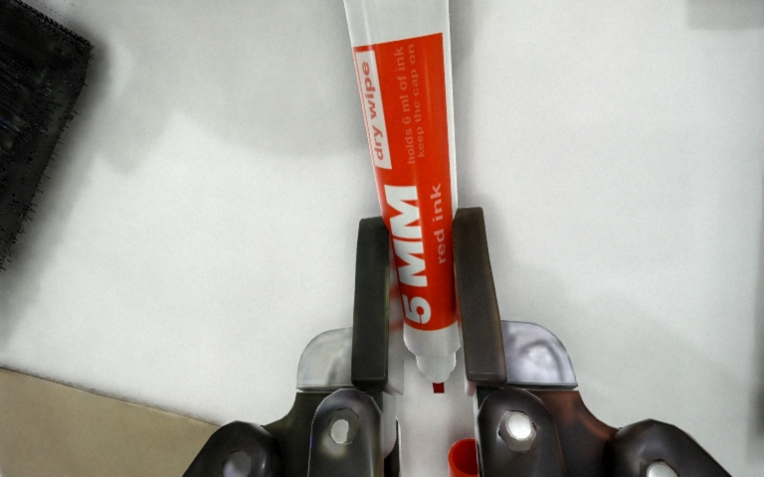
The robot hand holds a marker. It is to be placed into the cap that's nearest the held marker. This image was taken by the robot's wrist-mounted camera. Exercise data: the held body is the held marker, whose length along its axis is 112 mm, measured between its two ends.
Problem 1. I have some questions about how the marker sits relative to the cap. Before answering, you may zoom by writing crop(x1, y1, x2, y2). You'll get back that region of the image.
crop(320, 247, 550, 477)
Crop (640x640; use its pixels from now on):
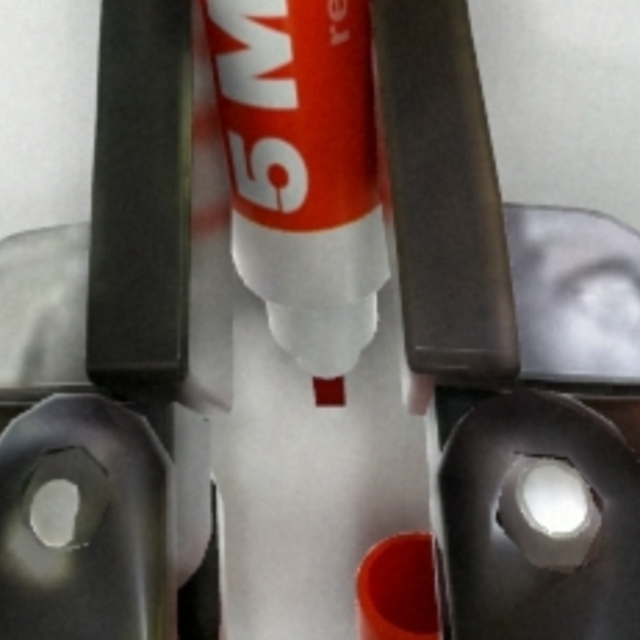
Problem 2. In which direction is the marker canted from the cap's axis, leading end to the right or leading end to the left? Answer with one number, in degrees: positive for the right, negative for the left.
-2
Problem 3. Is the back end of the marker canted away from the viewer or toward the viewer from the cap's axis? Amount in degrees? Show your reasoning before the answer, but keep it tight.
Leading end at (330, 394)
30 mm back along its center line: (306, 183)
If it were straight, that would be at (293, 153)
The difference has a component of 26.7 px toward the viewer
At about 5.3 px/mm, that's 26.7 / 5.3 = 5.0 mm
Its back end leans asin(5.0 / 30) = 10° that way, so its leading end points away from the viewer
Answer: Toward, 10°
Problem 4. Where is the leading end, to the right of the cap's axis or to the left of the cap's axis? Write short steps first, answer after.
Leading end at (330, 394), cap at (420, 584)
Gap along the axis ≈ 25.8 mm
Pushed straight in, it lands at (358, 571)
Its miss has a component of 60.5 px to the left
Scale that way ≈ 8.75 px/mm
Offset = 60.5 / 8.75 = 6.9 mm
Answer: Left
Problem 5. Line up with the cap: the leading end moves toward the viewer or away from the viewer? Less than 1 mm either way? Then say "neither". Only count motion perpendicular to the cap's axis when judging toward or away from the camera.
Toward
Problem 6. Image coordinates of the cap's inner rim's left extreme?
(367, 588)
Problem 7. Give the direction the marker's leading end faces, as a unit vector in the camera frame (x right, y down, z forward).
[0.15, 0.86, 0.48]
